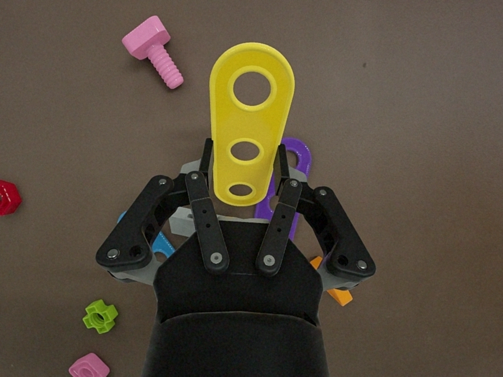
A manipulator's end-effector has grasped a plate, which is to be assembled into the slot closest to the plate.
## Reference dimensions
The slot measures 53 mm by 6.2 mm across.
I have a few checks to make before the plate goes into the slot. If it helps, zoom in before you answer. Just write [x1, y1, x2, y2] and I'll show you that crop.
[50, 0, 350, 300]
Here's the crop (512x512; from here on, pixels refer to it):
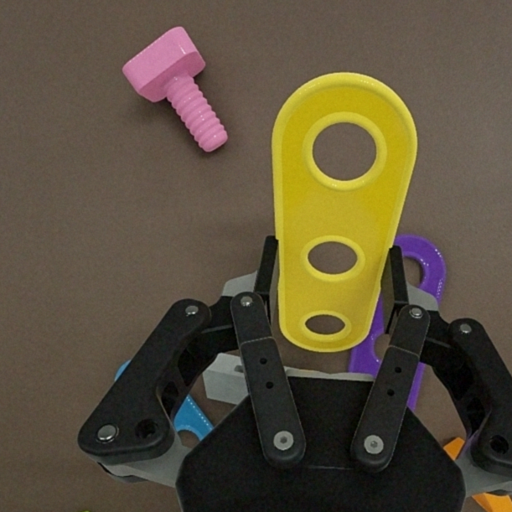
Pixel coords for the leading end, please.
(322, 349)
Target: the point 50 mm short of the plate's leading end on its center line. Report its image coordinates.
(328, 298)
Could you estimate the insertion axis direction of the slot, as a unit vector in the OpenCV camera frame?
[-0.10, 0.77, 0.63]
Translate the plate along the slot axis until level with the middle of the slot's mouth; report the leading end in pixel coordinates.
(319, 379)
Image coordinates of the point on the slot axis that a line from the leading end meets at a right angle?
(271, 345)
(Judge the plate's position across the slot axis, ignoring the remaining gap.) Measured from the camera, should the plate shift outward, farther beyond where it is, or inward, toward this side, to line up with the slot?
Outward
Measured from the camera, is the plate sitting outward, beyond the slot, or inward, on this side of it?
Inward
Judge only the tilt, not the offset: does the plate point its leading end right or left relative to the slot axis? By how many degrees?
Right, 0.6°
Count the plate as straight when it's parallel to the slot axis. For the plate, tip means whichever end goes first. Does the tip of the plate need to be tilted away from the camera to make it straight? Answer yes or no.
no
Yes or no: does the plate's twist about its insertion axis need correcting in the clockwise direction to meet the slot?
Yes
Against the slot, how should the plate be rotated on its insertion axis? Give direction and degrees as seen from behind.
Clockwise 11.7°
